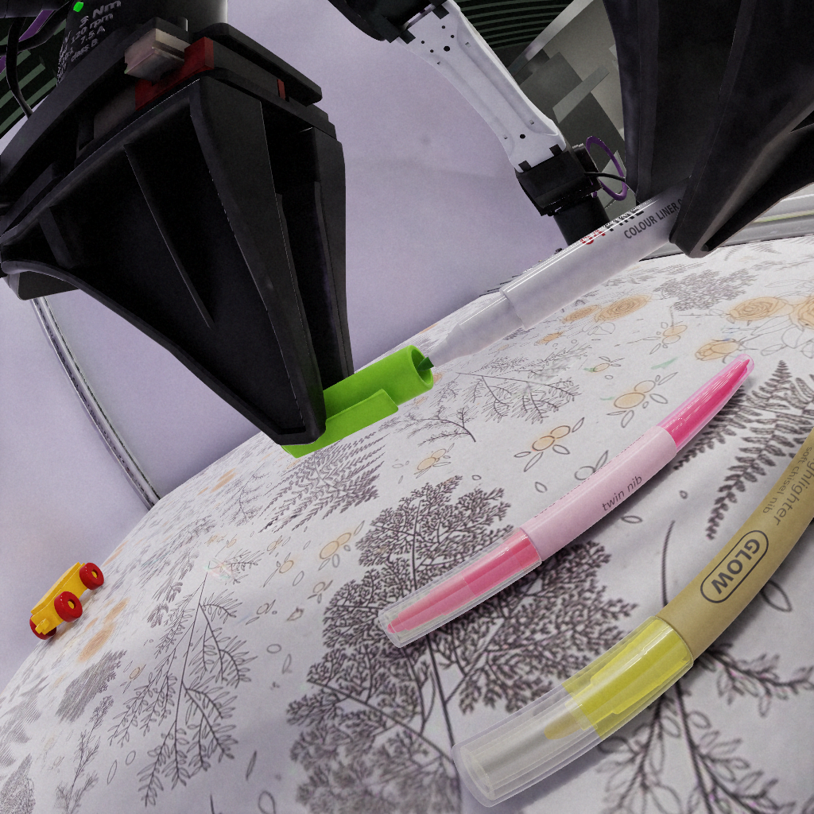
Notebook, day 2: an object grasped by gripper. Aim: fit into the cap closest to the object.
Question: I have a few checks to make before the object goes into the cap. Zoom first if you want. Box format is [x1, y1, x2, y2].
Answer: [380, 270, 550, 440]
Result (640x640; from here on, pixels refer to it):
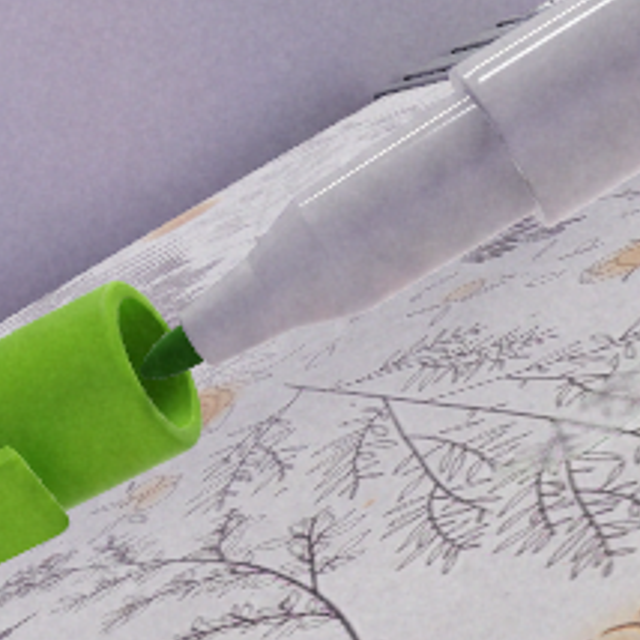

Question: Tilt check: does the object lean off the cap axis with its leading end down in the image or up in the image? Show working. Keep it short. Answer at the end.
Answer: Leading end at x=141, y=375
20 mm back along its center line: x=443, y=183
If it were straight, that would be at x=461, y=217
The difference has a component of 39.1 px up in the image
At about 18.56 px/mm, that's 39.1 / 18.56 = 2.1 mm
Its rear end leans asin(2.1 / 20) = 6° that way, so its leading end points down in the image
Answer: down

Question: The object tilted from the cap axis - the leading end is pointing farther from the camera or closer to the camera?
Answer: closer

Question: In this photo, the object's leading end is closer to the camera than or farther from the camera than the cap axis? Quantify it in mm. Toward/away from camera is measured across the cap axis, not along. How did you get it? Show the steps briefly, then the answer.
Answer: Leading end at x=141, y=375, cap at x=155, y=362
Gap along the axis ≈ 0.6 mm
Pushed straight in, it lands at x=131, y=379
Its miss has a component of 29.0 px closer to the camera
Scale that way ≈ 5.46 px/mm
Offset = 29.0 / 5.46 = 5.3 mm
Answer: closer, 5.3 mm

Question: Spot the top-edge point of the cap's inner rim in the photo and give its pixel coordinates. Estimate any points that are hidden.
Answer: x=123, y=299

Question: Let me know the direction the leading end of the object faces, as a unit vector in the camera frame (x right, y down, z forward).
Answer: [-0.83, 0.51, 0.23]
